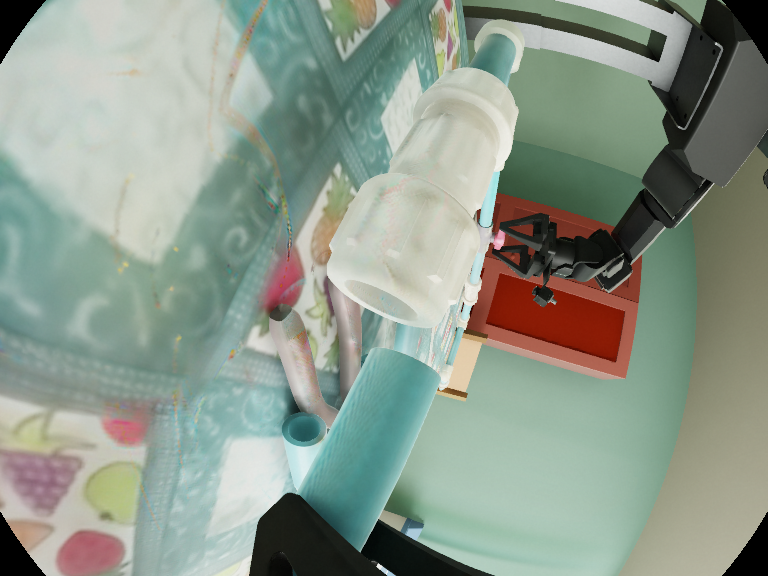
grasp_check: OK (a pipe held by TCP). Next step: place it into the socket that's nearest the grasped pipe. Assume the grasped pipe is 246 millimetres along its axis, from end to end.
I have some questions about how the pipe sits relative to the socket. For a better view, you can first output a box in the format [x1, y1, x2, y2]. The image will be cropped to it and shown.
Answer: [270, 226, 620, 576]
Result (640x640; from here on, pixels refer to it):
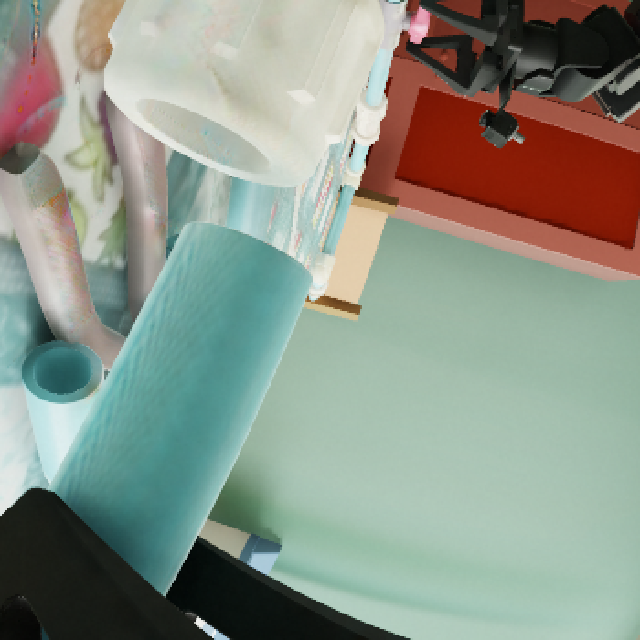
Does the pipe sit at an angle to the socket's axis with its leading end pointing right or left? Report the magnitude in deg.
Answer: right, 1°
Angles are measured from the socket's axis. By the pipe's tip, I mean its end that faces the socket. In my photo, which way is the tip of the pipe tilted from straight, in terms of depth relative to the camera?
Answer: Away from the camera
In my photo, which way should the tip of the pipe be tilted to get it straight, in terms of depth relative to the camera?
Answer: Toward the camera
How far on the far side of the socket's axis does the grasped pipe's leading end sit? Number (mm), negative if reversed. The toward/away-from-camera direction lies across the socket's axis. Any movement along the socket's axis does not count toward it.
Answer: 2.8
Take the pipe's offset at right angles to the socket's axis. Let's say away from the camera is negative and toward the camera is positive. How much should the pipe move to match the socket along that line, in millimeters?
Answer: +2.8 mm
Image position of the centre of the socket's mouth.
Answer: (201, 139)
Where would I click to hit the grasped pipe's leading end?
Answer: (250, 250)
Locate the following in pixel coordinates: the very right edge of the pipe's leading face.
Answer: (313, 278)
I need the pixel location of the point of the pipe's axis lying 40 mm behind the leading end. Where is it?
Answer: (131, 494)
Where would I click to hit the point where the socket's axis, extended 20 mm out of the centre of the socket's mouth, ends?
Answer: (142, 260)
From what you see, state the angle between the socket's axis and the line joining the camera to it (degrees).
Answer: 76°
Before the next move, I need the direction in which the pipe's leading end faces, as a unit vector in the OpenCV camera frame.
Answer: [0.42, -0.79, 0.45]
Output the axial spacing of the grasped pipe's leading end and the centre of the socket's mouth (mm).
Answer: 11.7 mm
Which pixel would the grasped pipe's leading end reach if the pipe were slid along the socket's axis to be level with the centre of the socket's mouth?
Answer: (281, 180)
